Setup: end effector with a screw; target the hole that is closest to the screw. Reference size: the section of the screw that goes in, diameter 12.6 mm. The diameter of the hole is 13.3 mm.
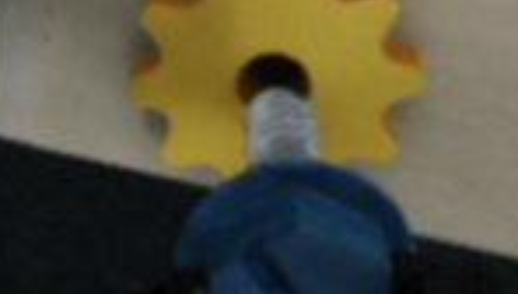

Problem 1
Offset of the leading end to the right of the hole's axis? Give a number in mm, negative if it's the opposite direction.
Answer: 0.7
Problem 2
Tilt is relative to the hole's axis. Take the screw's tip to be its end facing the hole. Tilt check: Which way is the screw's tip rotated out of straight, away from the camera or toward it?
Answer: The tip is rotated 2.7° away from the camera.
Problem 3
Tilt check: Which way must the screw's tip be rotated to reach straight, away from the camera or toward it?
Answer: The tip must be rotated 2.7° toward the camera.
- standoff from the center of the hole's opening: 3.6 mm
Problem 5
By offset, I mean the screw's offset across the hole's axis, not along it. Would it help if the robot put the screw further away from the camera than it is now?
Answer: No
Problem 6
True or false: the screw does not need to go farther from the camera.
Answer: True
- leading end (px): (275, 115)
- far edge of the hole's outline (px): (270, 119)
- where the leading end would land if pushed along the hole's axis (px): (275, 105)
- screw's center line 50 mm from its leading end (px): (291, 277)
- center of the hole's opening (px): (273, 87)
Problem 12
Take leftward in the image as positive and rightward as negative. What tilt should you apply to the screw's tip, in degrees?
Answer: -4.7°
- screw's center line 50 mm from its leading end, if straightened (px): (261, 288)
